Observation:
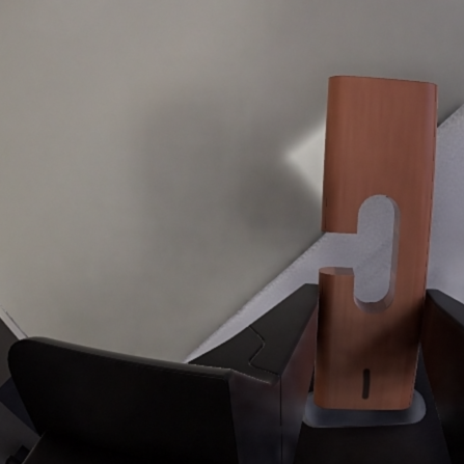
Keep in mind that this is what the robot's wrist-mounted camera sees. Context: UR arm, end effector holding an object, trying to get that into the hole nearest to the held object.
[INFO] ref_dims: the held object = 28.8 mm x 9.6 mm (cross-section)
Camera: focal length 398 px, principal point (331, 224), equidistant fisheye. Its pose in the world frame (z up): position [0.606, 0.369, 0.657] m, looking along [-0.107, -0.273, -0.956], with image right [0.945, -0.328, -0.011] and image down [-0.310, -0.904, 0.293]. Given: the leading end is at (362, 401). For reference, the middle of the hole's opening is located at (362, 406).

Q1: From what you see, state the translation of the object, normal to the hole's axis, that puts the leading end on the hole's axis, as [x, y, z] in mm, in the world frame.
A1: [0.1, 0.0, -1.6]
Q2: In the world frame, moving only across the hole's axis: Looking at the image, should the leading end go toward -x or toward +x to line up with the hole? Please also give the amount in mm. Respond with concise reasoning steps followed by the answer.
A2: Move to the right ≈ 0.0 mm, along [0.95, -0.30, 0.06]
Move away from the viewer ≈ 1.6 mm, along [0.06, -0.02, -1.00]
x: 0.0 × 0.95 + 1.6 × 0.06 = 0.1 mm
=> 0.1 mm +x
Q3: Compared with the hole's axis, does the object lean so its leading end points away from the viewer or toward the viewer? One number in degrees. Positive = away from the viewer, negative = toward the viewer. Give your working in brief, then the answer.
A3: If it were straight, the object would be seen about 47° from end-on
It's seen about 59° from end-on
Its tail end leans 59 - 47 = 12° away from the viewer, so its leading end points toward the viewer
=> -12
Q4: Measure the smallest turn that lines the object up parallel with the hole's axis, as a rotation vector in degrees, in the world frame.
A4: [10, -3, 4]
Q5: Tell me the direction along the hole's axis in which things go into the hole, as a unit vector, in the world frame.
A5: [-0.30, -0.95, 0.00]
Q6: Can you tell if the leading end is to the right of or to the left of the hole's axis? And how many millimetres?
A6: 0.0 mm
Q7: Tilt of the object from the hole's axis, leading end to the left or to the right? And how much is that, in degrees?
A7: 4° left
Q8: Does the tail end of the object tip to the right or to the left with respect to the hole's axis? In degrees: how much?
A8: 4° right
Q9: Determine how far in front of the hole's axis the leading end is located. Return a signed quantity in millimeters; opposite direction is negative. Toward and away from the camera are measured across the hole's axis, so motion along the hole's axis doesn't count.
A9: 1.6
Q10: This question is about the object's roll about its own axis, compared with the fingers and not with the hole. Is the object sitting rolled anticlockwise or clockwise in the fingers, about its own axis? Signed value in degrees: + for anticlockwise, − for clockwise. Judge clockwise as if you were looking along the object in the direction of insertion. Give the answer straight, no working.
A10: 0
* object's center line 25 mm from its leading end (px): (369, 322)
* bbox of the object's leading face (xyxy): [313, 392, 411, 409]
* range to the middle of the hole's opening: 12.4 cm
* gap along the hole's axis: 3.9 mm
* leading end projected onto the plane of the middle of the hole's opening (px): (362, 410)
